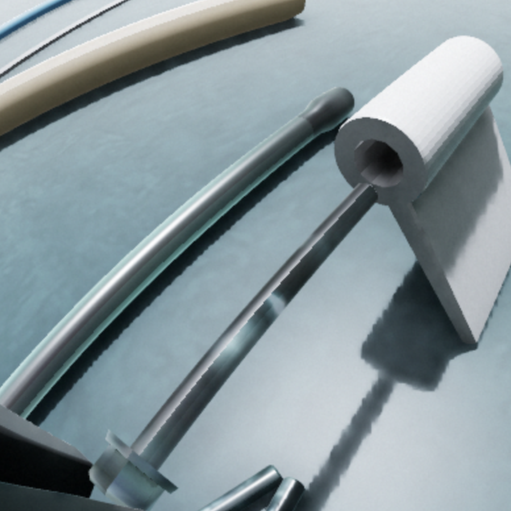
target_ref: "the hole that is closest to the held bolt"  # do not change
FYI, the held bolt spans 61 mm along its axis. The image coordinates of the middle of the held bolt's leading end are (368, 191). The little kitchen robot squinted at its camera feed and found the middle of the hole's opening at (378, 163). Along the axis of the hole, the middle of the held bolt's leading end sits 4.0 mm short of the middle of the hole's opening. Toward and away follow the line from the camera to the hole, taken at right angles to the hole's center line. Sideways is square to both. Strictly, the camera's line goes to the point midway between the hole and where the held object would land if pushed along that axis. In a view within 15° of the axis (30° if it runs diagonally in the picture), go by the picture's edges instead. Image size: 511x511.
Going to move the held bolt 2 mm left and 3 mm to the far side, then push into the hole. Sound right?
Not yet. That move goes the wrong way. Move the held bolt 2 mm left and 3 mm to the near side. Then guide it straight in.

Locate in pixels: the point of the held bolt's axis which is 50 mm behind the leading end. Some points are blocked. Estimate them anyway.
(164, 432)

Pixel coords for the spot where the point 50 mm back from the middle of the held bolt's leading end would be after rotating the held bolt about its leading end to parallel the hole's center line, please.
(172, 438)

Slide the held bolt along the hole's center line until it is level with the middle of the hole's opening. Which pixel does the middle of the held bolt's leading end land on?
(379, 179)
